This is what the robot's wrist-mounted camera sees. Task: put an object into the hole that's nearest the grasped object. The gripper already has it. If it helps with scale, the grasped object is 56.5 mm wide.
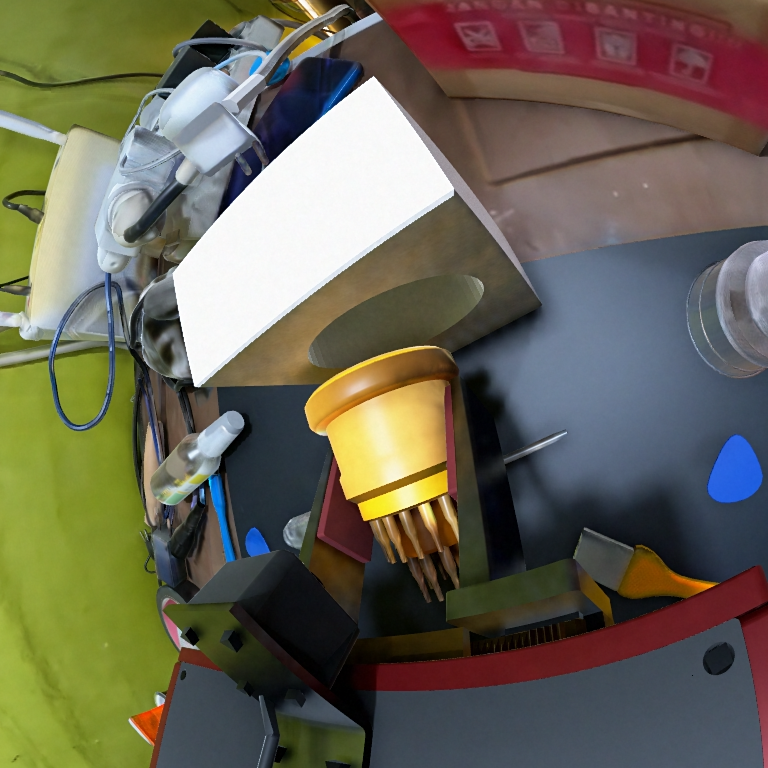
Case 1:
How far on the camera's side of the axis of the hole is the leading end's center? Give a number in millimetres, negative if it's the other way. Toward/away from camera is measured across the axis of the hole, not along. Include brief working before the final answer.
Leading end at x=377, y=381, hole at x=398, y=327
Gap along the axis ≈ 8.9 mm
Pushed straight in, it lands at x=369, y=359
Its miss has a component of 18.6 px further from the camera
Scale that way ≈ 0.86 px/mm
Offset = 18.6 / 0.86 = 21.6 mm
Answer: -21.6

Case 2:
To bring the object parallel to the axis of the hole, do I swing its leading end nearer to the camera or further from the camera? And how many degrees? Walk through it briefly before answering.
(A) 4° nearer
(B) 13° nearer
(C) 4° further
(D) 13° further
Leading end at x=377, y=381
50 mm back along its center line: x=429, y=513
If it were straight, that would be at x=429, y=511
The difference has a component of 1.6 px nearer to the camera
At about 0.46 px/mm, that's 1.6 / 0.46 = 3.5 mm
Its tail end leans asin(3.5 / 50) = 4° that way, so its leading end points further from the camera
Answer: A
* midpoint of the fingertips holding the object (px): x=408, y=433
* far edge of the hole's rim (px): x=403, y=351
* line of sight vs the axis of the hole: 72°
